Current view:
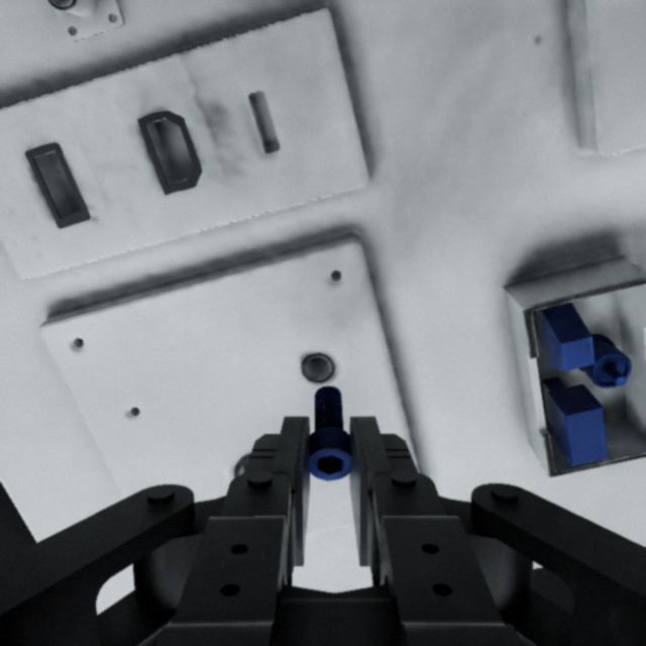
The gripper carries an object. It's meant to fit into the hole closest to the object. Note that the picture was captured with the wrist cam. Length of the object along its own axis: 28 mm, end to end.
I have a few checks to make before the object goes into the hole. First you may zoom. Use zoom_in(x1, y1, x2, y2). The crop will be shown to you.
zoom_in(230, 300, 420, 490)
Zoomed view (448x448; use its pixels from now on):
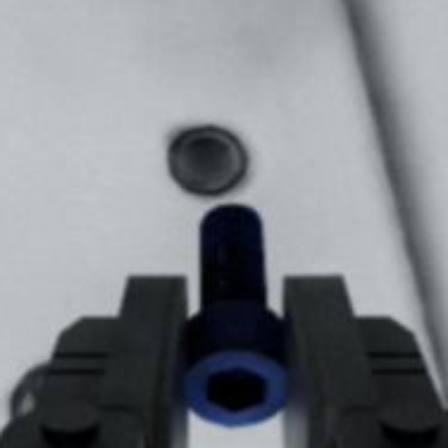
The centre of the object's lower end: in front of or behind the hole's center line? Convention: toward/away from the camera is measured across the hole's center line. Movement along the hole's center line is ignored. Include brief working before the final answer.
Leading end at [231, 224], hole at [207, 161]
Gap along the axis ≈ 22.0 mm
Pushed straight in, it lands at [230, 149]
Its miss has a component of 12.0 px toward the viewer
Scale that way ≈ 6.19 px/mm
Offset = 12.0 / 6.19 = 1.9 mm
So: in front
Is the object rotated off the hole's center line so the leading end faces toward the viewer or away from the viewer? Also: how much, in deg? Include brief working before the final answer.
If it were straight, the object would be seen about 29° from end-on
It's seen about 41° from end-on
Its back end leans 41 - 29 = 12° away from the viewer, so its leading end points toward the viewer
So: 12° toward
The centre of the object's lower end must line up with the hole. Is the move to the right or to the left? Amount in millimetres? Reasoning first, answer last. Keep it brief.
Leading end at [231, 224], hole at [207, 161]
Gap along the axis ≈ 22.0 mm
Pushed straight in, it lands at [230, 149]
Its miss has a component of 23.3 px to the right
Scale that way ≈ 6.9 px/mm
Offset = 23.3 / 6.9 = 3.4 mm
So: 3.4 mm left
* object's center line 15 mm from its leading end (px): [233, 307]
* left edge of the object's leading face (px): [199, 224]
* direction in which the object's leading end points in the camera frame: [-0.02, -0.56, 0.83]
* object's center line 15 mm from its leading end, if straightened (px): [231, 287]
